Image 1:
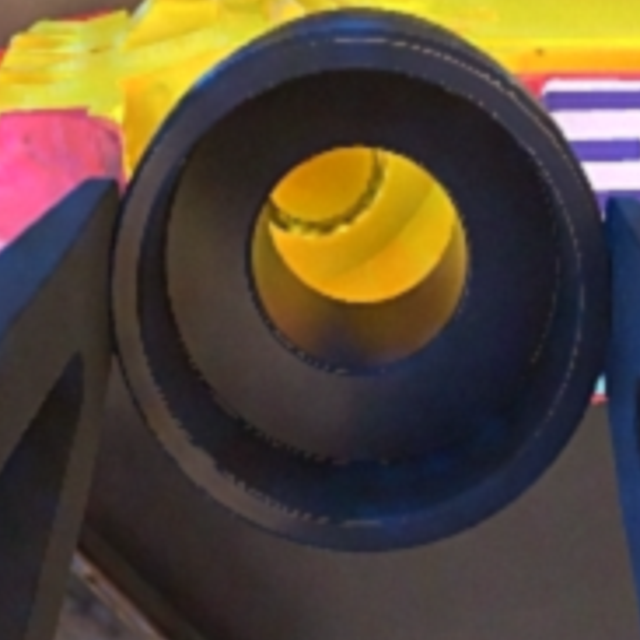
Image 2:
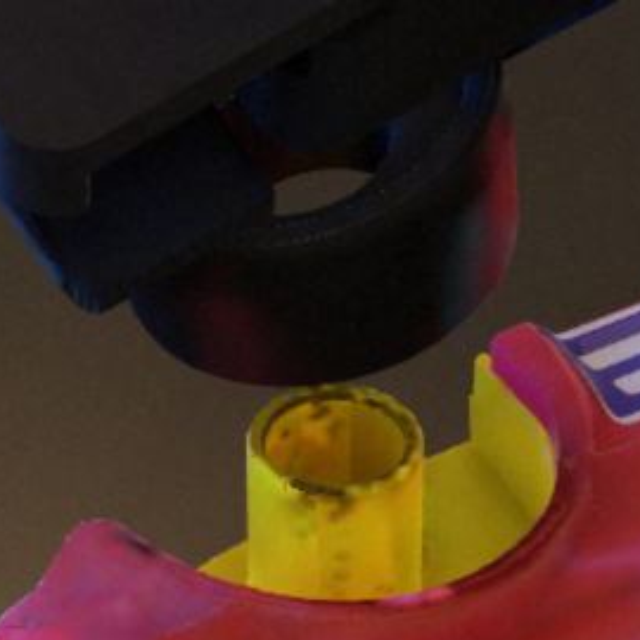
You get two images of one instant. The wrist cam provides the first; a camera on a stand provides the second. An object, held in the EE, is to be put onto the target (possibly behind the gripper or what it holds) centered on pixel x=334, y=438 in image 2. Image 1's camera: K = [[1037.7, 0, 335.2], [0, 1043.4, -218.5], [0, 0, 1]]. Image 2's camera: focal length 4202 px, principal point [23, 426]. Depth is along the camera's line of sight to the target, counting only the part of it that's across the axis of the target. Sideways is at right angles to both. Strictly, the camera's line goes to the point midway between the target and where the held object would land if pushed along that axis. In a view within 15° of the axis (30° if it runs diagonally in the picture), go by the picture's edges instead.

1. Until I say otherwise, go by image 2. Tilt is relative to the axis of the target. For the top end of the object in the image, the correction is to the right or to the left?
right

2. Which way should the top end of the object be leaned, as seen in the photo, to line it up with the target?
Right

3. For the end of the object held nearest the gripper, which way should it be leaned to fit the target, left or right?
right

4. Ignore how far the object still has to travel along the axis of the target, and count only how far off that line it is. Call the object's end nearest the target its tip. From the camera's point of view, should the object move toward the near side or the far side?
Toward the near side.

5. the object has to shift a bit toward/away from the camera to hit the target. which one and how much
toward, 2.8 mm

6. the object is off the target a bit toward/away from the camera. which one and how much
away, 2.8 mm

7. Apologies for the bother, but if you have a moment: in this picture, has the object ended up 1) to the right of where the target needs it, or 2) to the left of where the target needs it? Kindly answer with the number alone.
2

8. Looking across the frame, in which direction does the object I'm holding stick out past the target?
To the left.

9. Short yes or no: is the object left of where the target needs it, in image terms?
Yes

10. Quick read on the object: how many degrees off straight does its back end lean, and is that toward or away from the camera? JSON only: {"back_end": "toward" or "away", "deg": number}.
{"back_end": "toward", "deg": 8}
